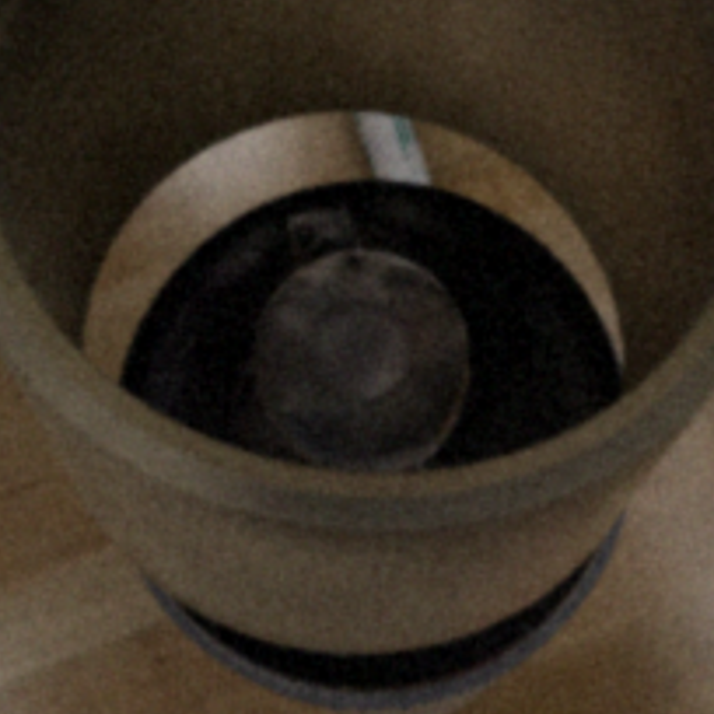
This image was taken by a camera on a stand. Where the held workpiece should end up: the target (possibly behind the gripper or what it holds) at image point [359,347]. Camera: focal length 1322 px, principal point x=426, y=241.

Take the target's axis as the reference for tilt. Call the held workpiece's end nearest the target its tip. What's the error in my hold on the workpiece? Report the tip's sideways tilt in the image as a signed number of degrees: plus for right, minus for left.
-5°
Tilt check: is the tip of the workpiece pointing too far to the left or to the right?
left
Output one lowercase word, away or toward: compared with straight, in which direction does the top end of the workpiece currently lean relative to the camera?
away
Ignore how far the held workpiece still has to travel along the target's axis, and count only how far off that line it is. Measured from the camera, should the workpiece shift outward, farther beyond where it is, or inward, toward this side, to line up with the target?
Outward
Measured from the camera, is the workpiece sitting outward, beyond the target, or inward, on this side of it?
Inward
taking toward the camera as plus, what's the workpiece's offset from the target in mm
+0.6 mm
